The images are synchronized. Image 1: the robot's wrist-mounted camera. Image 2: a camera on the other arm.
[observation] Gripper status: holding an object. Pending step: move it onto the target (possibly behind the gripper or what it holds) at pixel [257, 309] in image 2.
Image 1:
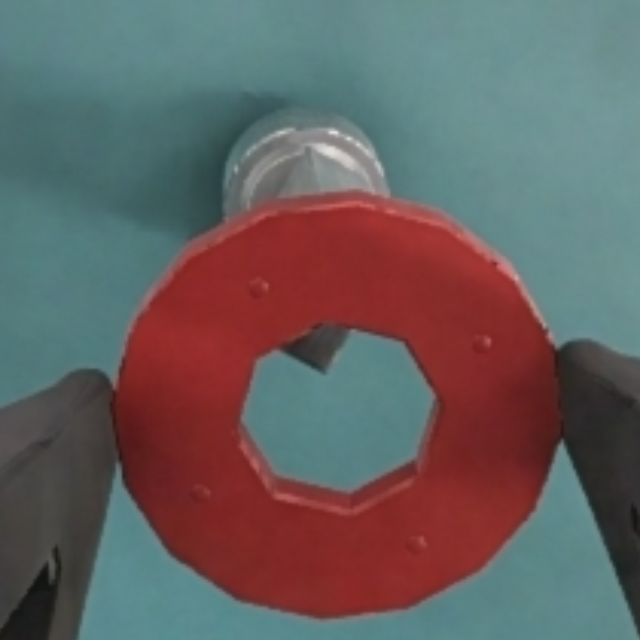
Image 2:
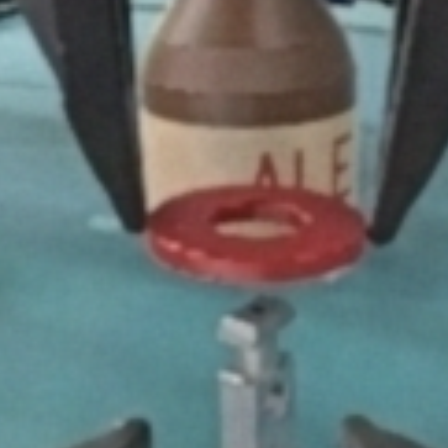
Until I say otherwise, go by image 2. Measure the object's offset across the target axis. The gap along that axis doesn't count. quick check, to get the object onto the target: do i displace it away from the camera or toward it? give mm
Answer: toward the camera, 5.9 mm
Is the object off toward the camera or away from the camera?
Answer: away from the camera
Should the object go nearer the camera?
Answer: Yes
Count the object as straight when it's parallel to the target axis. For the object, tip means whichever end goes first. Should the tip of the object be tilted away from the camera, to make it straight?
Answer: Yes
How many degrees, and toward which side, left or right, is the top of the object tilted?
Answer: 2 degrees, right
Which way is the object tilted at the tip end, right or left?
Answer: Left
